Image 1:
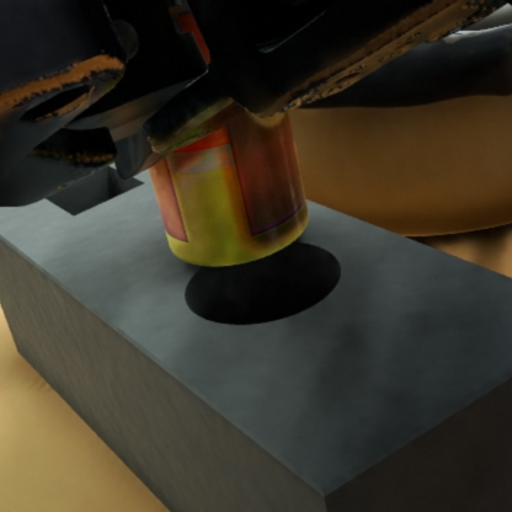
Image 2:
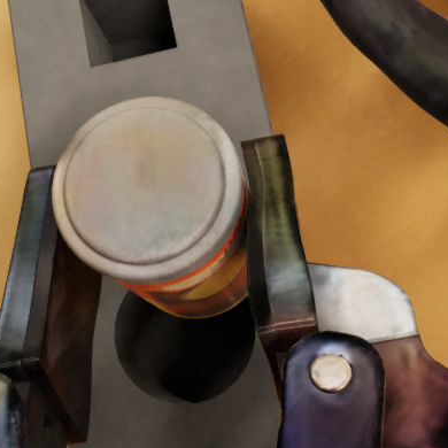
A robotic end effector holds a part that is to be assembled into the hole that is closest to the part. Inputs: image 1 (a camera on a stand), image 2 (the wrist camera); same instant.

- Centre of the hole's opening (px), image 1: (261, 280)
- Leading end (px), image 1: (239, 232)
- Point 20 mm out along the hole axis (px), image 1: (239, 178)
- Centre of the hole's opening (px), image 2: (184, 330)
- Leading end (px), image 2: (197, 250)
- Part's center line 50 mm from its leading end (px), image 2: (143, 182)
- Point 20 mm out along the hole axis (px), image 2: (165, 320)
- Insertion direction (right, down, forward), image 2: [0.11, 0.29, 0.95]
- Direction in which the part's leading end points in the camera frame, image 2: [0.12, 0.31, 0.94]
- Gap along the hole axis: 3 mm
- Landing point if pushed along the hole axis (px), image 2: (199, 252)
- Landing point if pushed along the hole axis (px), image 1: (241, 244)
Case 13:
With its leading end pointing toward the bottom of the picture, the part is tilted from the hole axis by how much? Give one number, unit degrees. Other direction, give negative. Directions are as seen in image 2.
1
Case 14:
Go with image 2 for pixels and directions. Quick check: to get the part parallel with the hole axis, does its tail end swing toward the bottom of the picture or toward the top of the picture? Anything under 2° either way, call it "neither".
neither
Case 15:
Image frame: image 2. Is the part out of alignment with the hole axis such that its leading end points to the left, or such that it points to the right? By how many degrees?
Right, 1°
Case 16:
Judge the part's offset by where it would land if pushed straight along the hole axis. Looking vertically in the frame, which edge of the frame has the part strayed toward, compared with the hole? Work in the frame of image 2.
The top edge
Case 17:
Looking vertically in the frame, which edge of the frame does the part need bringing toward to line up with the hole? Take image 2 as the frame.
The bottom edge
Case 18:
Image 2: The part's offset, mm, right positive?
3 mm
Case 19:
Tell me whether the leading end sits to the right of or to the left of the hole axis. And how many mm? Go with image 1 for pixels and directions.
Left, 2 mm
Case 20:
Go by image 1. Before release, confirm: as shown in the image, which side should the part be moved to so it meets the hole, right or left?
Right
